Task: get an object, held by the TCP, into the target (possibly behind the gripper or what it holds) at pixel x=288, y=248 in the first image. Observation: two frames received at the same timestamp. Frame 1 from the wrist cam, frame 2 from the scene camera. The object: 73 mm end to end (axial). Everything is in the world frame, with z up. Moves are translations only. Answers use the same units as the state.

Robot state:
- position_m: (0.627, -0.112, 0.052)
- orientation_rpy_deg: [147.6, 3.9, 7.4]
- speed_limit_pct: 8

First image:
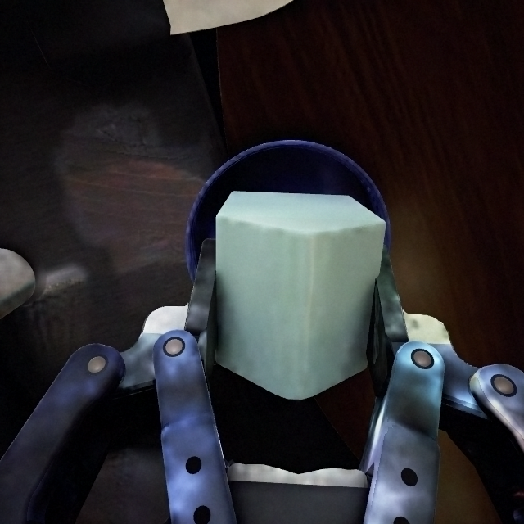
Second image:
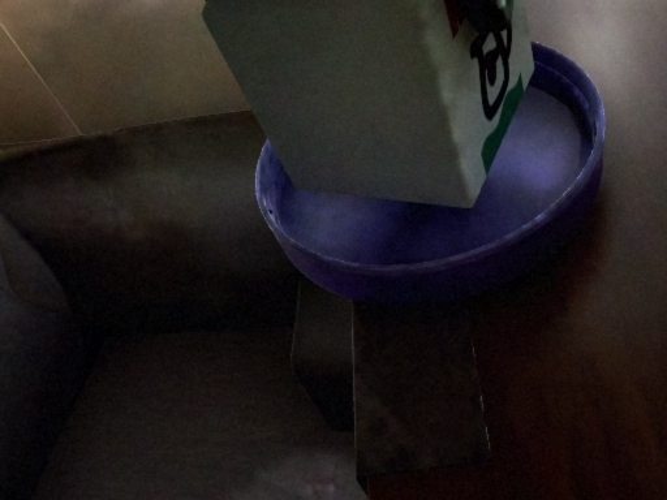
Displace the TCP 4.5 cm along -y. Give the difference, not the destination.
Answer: (0.000, -0.045, 0.000)
